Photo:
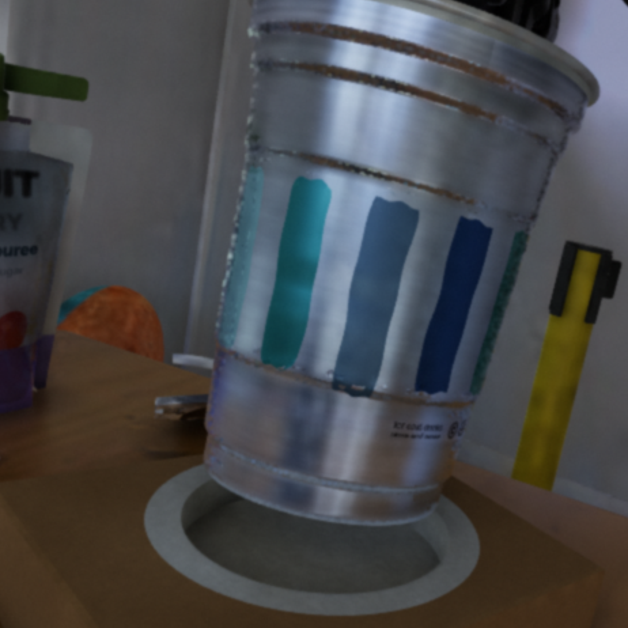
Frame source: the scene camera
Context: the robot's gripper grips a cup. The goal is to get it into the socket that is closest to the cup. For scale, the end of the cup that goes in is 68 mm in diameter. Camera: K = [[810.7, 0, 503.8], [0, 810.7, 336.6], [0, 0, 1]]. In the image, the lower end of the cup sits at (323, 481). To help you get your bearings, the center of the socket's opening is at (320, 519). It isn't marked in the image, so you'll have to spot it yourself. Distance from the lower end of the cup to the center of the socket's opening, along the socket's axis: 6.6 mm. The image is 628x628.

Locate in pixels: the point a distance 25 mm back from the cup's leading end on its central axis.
(343, 396)
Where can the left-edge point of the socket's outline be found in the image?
(184, 502)
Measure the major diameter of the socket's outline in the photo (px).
270
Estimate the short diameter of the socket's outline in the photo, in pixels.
126
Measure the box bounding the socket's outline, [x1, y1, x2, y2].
[181, 464, 449, 593]
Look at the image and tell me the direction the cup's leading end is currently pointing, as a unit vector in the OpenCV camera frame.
[-0.25, 0.97, 0.07]
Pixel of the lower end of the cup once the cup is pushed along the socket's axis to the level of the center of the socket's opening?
(319, 503)
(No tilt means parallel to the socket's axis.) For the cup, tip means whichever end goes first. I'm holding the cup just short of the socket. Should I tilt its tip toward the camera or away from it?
Away from the camera.
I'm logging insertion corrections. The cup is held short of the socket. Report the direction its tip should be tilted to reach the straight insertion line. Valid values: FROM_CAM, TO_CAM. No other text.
FROM_CAM
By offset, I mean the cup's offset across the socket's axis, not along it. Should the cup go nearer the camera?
Yes
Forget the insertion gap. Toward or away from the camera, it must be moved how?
Toward the camera
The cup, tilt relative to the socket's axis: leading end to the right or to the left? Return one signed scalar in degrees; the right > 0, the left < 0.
-3
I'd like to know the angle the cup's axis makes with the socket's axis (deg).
9
